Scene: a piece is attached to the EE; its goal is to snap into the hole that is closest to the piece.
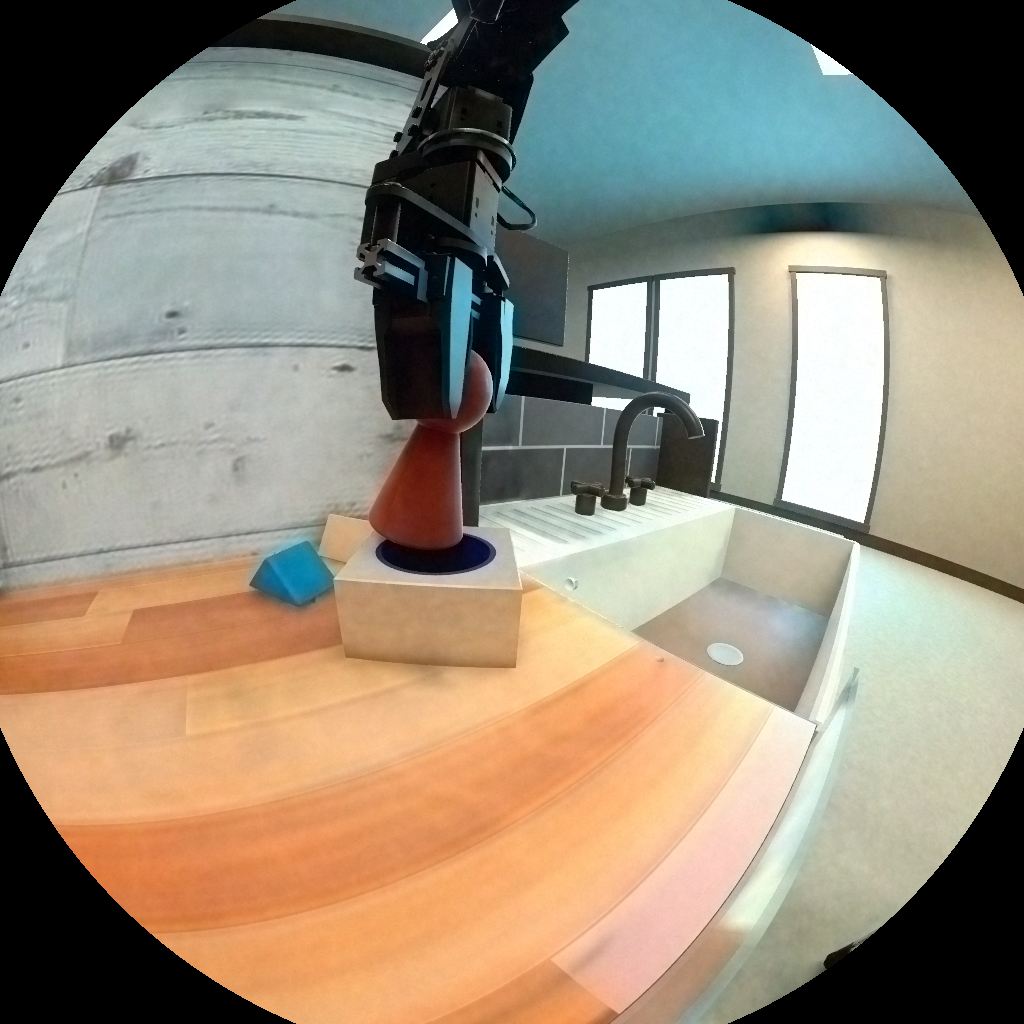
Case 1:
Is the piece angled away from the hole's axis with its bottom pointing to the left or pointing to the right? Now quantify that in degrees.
12° left
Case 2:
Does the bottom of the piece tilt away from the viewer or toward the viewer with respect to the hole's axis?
away
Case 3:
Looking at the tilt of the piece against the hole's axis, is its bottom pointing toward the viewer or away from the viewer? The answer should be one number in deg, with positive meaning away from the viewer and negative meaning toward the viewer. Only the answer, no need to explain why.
8
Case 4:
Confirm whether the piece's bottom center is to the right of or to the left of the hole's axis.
left
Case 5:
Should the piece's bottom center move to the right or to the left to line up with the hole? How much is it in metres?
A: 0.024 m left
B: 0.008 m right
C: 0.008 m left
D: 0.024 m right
B
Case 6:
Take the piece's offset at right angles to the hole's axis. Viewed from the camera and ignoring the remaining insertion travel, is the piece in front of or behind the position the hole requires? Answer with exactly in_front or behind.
behind
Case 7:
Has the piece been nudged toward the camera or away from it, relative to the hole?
Away from it
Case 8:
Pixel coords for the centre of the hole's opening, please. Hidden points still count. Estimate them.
(435, 549)
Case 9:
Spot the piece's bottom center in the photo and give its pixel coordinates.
(415, 526)
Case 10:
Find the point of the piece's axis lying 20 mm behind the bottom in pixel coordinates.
(425, 480)
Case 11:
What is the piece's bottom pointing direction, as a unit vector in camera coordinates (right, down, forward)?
[-0.29, 0.90, 0.33]
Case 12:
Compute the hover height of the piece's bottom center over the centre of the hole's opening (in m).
0.005
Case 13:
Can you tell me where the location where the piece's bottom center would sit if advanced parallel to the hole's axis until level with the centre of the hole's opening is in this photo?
(415, 538)
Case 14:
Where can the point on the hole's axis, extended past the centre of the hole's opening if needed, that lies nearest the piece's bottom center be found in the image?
(435, 536)
